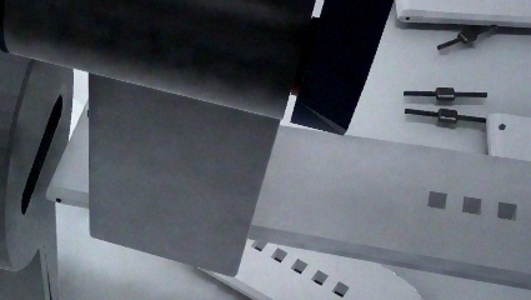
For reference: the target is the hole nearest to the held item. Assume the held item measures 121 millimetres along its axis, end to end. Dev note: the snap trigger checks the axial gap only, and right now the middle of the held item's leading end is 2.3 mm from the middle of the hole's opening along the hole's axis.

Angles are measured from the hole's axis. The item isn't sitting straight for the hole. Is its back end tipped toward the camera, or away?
Toward
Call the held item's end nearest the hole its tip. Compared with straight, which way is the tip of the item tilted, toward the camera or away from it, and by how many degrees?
Away from the camera, 7°
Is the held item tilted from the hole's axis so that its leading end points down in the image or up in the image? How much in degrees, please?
Down, 1°
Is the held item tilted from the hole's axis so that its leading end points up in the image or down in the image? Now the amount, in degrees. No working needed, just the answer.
Down, 1°
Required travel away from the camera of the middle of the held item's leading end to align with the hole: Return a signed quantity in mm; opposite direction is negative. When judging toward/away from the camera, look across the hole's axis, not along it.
-7.9
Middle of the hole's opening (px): (42, 150)
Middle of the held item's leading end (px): (68, 146)
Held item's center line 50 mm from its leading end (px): (398, 200)
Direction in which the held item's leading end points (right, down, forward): [-0.93, -0.17, 0.32]
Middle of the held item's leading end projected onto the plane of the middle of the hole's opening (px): (55, 143)
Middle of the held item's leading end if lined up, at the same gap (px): (57, 153)
